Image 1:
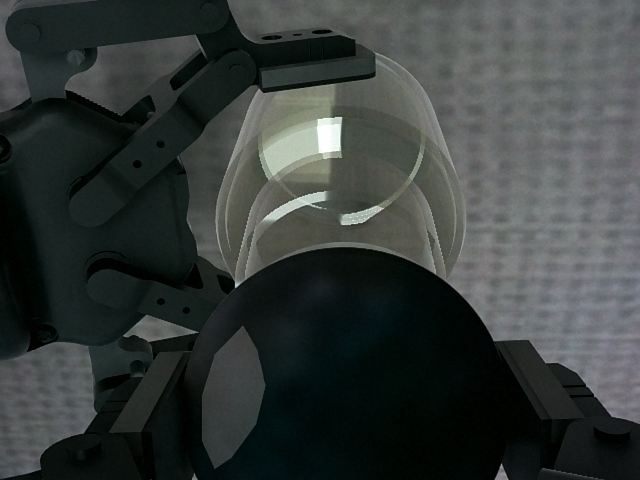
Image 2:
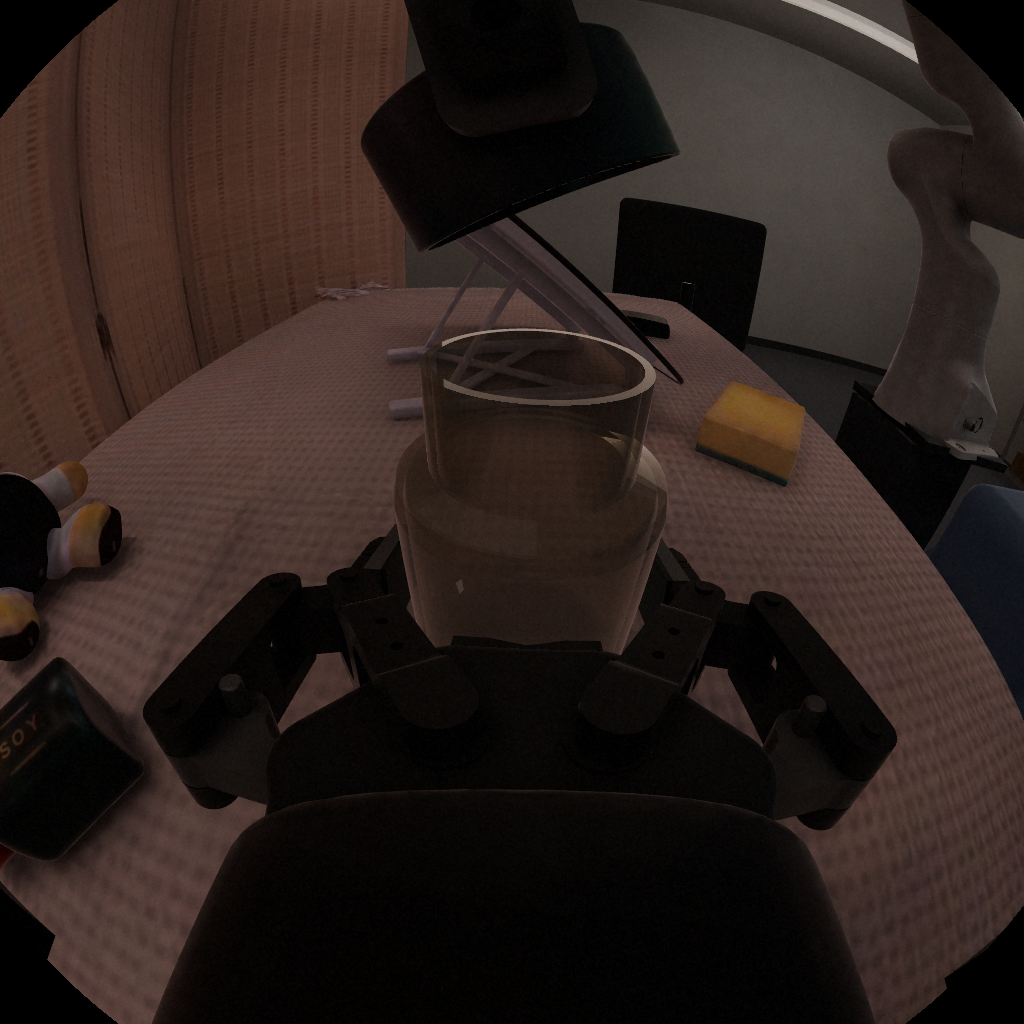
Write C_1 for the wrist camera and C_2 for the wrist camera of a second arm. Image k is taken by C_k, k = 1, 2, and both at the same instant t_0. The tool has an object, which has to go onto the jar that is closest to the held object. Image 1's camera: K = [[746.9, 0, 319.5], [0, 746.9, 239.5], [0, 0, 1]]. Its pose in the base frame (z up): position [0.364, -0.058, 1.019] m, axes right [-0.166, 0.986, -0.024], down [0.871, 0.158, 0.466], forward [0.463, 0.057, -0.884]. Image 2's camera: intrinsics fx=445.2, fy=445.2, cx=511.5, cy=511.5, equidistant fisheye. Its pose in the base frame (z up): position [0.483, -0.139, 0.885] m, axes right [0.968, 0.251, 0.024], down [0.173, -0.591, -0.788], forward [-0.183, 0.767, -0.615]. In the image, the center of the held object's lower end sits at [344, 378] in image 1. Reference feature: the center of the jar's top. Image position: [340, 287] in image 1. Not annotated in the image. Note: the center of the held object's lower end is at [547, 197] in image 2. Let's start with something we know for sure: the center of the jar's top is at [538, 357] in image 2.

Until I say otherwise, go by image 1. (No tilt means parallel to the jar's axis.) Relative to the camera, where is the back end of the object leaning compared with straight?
Toward the camera
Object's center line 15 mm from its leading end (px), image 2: [518, 138]
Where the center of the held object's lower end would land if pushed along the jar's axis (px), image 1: [343, 288]
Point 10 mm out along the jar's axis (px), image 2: [540, 316]
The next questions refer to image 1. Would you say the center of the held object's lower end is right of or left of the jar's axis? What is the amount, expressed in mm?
Right, 1 mm
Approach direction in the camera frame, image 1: [0.02, -0.47, 0.88]
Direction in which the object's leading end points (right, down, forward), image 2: [0.42, 0.73, 0.54]
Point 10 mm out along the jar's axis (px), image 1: [340, 307]
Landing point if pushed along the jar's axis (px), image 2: [540, 356]
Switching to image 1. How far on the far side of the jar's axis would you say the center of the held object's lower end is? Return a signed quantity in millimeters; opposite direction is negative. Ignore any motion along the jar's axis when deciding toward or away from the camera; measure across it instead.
0
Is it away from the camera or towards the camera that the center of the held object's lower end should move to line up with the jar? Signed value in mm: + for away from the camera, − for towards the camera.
0
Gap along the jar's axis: 38 mm
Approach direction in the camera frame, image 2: [-0.02, 0.79, 0.62]
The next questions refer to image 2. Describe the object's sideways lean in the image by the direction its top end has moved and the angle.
Left, 26°
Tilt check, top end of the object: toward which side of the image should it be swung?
Right
